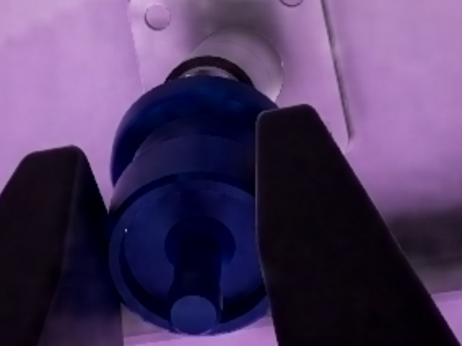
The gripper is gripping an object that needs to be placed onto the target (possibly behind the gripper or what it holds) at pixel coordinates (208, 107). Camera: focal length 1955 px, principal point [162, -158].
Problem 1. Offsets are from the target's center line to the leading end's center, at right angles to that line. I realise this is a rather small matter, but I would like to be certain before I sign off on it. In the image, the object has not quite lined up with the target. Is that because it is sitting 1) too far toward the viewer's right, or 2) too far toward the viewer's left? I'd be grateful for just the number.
1
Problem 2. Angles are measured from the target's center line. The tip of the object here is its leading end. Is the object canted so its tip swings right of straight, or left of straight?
Left
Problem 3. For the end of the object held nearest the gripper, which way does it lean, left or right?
right
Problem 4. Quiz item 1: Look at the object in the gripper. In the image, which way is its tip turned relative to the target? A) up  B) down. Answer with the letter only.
A
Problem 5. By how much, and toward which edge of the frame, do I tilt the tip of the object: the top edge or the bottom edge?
15° toward the bottom edge
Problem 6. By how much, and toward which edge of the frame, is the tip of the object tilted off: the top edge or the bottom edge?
15° toward the top edge
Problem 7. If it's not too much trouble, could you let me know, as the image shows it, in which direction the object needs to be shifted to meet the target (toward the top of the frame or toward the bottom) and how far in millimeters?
Toward the top of the frame, 2.0 mm
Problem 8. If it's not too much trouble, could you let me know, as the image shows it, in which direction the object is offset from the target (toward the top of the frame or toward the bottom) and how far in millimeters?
Toward the bottom of the frame, 2.0 mm
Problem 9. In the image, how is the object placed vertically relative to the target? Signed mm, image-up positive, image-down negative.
-2.0 mm
